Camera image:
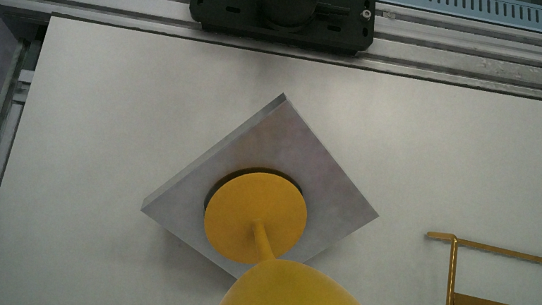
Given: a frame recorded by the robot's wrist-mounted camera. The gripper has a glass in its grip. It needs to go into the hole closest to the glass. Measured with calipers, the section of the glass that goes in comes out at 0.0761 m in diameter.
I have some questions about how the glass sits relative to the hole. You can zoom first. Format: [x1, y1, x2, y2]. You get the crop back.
[130, 105, 330, 305]
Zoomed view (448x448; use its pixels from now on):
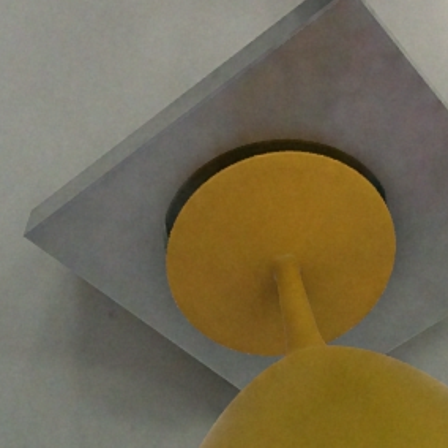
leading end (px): (283, 256)
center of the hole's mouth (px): (279, 235)
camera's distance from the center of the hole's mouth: 25.1 cm
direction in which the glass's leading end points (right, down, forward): [-0.17, -0.33, 0.93]
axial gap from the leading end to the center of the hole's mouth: 11.2 mm
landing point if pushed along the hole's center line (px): (280, 234)
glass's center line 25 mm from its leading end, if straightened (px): (290, 314)
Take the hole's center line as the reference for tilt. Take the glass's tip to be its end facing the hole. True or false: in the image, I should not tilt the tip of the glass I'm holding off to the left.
True
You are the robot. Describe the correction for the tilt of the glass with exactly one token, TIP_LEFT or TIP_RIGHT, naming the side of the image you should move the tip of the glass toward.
TIP_RIGHT
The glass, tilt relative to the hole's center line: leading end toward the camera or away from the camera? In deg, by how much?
away, 11°
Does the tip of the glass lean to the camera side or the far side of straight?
It leans to the far side, by 11°.
